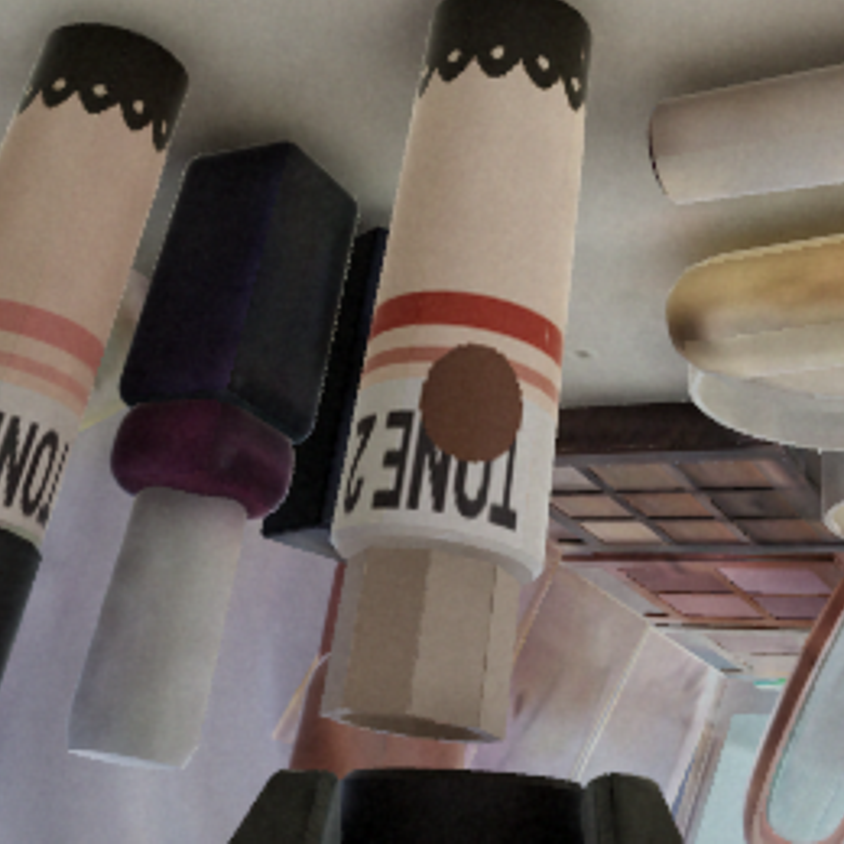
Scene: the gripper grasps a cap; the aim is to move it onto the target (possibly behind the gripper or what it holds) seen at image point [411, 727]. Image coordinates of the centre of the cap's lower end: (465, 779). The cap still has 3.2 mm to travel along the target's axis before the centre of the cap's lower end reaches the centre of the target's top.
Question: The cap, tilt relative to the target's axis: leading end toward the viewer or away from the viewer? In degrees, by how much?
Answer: Toward, 1 degree
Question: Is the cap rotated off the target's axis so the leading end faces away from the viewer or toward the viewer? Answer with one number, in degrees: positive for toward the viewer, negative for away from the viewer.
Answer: 1
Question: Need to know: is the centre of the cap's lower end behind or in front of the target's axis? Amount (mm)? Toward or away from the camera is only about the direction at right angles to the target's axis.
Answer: In front, 2 mm
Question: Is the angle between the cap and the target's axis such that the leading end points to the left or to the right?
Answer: Left
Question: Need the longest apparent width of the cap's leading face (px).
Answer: 249 px
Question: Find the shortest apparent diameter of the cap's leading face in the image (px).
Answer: 20 px
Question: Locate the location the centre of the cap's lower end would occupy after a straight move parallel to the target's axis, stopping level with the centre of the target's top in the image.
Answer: (470, 733)
